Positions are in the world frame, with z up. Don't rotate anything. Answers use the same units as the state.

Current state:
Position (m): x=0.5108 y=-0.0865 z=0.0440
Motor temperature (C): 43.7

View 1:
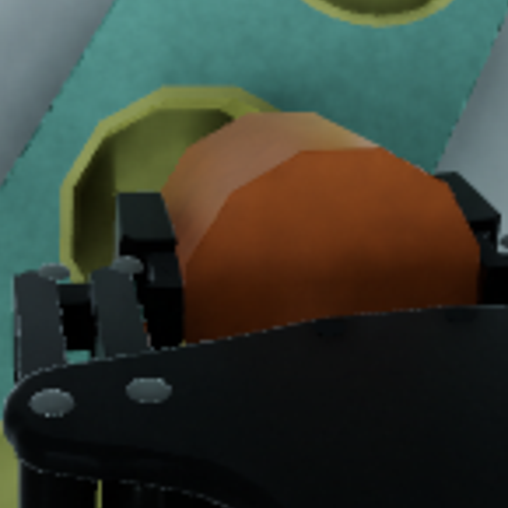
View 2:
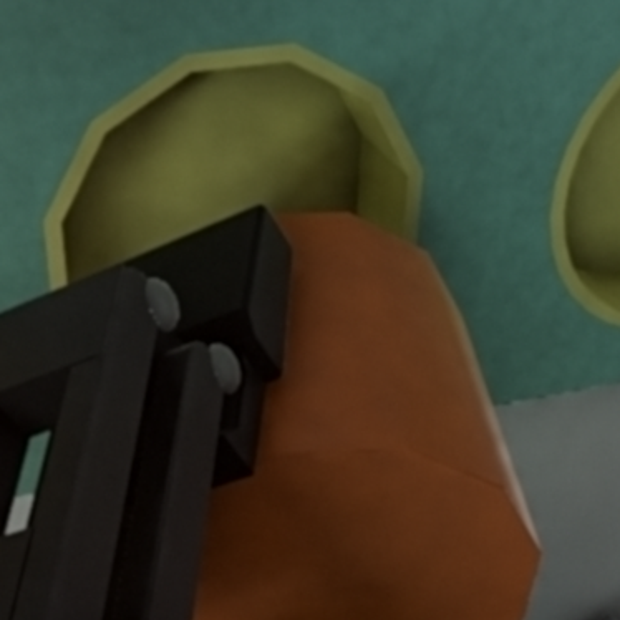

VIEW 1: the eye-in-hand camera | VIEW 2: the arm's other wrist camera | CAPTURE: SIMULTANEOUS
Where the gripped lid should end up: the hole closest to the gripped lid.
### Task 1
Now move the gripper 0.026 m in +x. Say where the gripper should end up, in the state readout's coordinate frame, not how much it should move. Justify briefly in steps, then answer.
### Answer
Now at x=0.5108 y=-0.0865 z=0.0440
Move by x=0.0260 y=0.0000 z=0.0000
x: 0.5108 + 0.0260 = 0.5368
y: -0.0865 + 0.0000 = -0.0865
z: 0.0440 + 0.0000 = 0.0440
So: x=0.5368 y=-0.0865 z=0.0440
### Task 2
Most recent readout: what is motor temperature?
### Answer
43.7 C
